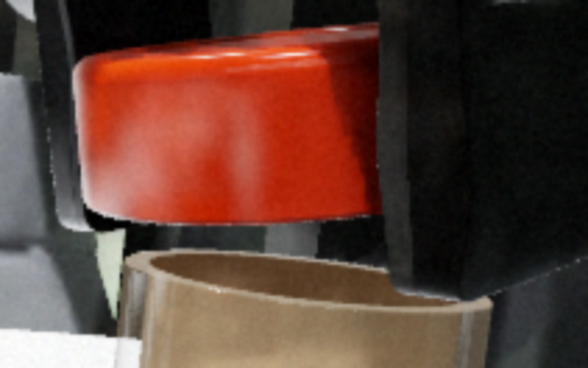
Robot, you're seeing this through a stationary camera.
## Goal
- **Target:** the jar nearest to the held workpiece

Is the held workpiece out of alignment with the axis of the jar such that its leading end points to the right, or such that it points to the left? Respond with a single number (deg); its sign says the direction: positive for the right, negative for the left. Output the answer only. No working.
10
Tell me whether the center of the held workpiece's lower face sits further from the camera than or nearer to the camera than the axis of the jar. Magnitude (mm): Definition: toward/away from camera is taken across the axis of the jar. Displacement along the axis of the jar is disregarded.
Unclear from this view: probably between 7.0 mm nearer and 3.0 mm further. A closer look or another angle would help.
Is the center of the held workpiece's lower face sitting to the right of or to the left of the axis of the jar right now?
left
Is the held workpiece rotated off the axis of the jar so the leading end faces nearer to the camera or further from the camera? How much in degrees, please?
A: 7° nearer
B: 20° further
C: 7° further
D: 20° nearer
C
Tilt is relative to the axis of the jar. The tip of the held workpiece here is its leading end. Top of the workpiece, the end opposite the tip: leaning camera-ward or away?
Camera-ward
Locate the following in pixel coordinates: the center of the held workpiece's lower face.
[291, 182]
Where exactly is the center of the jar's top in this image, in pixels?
[303, 275]
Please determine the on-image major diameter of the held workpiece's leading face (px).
430 px
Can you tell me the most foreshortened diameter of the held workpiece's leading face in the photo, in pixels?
71 px
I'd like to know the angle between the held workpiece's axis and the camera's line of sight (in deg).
81°
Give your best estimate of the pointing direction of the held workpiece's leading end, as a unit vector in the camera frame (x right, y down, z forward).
[0.10, 0.98, 0.19]
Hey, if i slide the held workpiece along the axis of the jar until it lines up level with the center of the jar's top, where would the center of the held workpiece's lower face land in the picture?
[281, 271]
